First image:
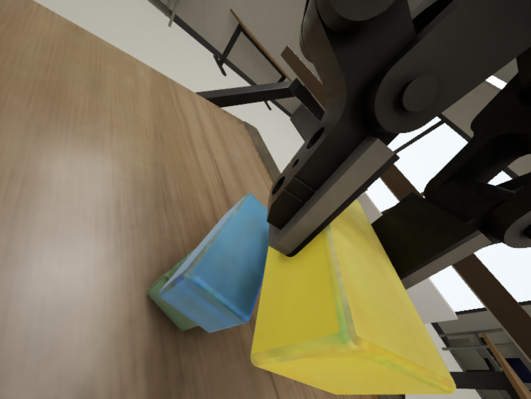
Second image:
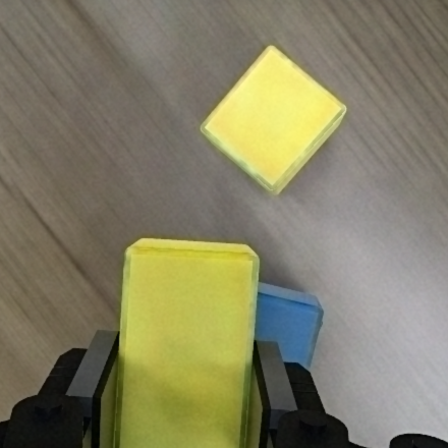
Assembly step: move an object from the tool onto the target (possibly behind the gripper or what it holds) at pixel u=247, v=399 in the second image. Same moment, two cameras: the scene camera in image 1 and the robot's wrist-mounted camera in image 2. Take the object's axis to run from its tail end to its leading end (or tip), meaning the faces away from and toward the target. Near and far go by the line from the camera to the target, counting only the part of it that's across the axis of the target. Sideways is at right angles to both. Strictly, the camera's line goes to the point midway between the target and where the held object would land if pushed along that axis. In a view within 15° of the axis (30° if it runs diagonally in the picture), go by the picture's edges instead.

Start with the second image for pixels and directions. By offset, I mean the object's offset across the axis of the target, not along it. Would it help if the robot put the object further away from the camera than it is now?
Yes

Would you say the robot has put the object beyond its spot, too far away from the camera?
No

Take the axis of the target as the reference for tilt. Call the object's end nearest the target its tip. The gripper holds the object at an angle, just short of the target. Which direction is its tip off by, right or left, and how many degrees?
Left, 8 degrees

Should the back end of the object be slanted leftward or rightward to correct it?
It should be slanted leftward.

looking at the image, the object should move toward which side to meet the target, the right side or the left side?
the right side

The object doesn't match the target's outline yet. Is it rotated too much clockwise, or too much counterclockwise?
It's rotated too much counterclockwise.
